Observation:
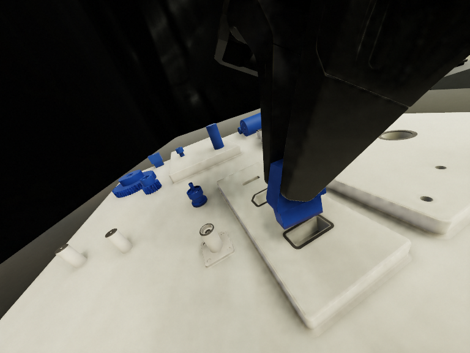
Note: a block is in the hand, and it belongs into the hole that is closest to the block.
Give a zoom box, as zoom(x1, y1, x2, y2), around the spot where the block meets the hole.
zoom(230, 190, 340, 300)
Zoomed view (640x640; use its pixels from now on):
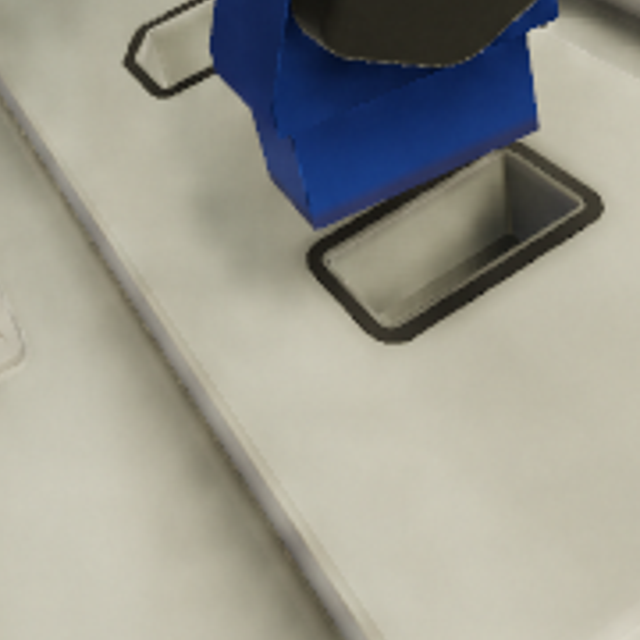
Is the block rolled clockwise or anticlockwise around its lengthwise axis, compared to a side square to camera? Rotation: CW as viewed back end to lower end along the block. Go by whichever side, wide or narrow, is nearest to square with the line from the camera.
Anticlockwise
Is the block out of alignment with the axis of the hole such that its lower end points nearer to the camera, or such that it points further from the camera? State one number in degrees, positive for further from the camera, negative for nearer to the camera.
-7
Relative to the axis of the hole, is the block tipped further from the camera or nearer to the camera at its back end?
Further
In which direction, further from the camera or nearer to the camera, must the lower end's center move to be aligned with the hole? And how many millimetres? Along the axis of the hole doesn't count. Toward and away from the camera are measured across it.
Further, 4 mm
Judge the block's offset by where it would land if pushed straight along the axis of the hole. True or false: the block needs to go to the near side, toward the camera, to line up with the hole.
False
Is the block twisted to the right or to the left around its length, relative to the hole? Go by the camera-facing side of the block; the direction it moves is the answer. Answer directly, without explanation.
Left
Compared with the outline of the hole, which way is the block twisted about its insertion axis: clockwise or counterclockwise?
It's twisted clockwise.
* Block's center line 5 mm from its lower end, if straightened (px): (393, 103)
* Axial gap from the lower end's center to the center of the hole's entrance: 13 mm
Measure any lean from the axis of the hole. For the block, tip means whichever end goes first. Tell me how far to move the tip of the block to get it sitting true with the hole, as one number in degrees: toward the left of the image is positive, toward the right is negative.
3°
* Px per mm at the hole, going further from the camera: 9.9
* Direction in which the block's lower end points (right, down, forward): [0.31, 0.89, 0.33]
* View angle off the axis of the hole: 40°
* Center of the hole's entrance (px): (450, 231)
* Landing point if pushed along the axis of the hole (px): (417, 272)
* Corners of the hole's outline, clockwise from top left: (324, 258), (503, 150), (581, 203), (388, 325)
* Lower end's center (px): (400, 154)
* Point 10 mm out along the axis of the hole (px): (440, 144)
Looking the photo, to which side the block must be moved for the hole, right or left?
Right
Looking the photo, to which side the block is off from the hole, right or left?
Left
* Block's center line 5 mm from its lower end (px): (388, 98)
